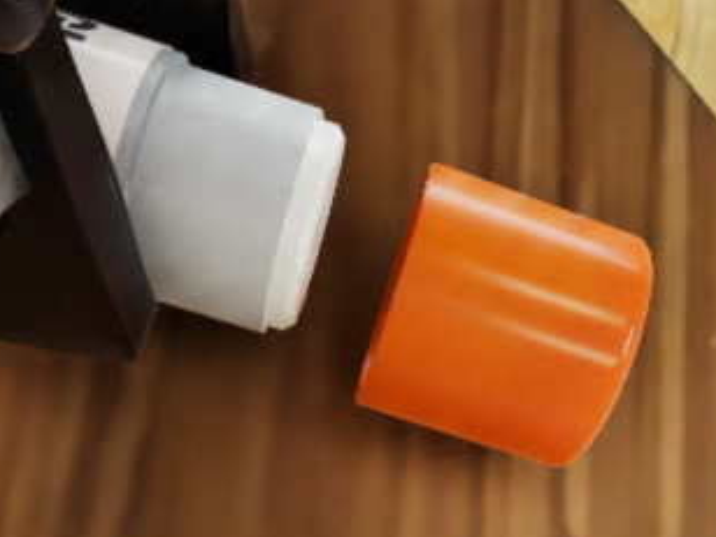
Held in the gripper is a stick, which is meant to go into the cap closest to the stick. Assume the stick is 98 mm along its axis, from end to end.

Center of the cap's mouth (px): (392, 286)
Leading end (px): (320, 233)
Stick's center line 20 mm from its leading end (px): (142, 177)
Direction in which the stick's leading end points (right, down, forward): [0.96, 0.27, 0.11]
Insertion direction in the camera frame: [0.95, 0.29, 0.12]
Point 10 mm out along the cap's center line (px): (305, 256)
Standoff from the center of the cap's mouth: 9.2 mm
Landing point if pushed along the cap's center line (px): (399, 261)
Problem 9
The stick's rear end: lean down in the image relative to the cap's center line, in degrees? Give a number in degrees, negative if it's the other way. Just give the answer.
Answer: 1
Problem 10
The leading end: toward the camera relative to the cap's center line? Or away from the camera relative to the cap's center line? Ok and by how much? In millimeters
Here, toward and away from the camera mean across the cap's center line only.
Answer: Can't tell exactly from this view: probably between 4.0 mm toward and 24.0 mm away. A closer look or another angle would help.
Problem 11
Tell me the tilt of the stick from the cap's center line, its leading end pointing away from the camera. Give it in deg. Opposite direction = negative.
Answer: 0
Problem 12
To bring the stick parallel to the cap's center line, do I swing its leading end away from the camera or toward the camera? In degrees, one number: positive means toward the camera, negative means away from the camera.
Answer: 0
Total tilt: 1°
